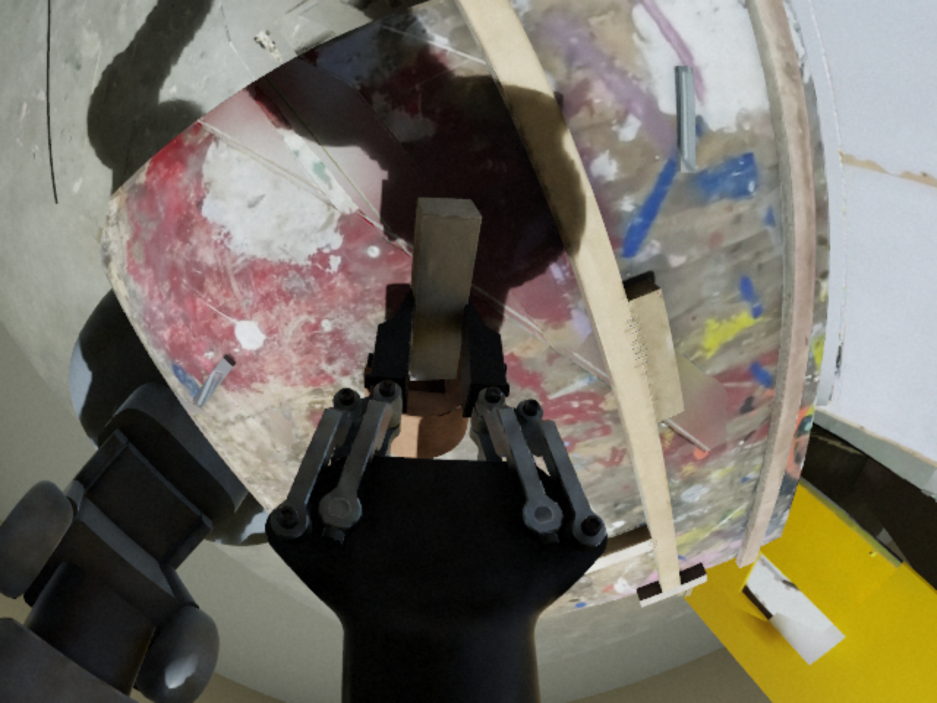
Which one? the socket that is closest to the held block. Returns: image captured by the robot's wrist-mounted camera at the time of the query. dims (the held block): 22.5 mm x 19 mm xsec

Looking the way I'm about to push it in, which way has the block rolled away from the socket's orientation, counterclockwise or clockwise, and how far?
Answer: Counterclockwise, 12°.
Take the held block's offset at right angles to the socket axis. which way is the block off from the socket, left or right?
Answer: right
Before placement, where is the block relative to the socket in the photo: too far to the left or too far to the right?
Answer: It's too far to the right.
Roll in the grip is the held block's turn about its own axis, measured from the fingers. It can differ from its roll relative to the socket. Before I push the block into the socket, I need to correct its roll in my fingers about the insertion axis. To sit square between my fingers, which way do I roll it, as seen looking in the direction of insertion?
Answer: Clockwise
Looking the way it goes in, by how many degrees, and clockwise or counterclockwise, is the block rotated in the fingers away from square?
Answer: It's rotated 9° counterclockwise away from square.
